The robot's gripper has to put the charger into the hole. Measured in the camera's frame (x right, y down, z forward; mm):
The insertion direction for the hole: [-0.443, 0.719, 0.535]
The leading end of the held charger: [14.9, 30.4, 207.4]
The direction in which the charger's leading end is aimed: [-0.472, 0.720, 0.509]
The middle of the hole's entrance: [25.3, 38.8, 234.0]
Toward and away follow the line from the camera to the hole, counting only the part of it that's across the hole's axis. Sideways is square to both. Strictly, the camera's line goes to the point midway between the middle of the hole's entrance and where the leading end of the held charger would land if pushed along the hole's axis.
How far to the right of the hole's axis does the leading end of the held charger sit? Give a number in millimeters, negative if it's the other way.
-8.8
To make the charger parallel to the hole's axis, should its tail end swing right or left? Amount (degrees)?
left, 1°
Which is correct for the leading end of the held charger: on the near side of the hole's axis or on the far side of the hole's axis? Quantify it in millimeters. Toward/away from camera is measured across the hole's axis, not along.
near side, 23.7 mm
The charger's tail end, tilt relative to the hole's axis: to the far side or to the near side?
far side
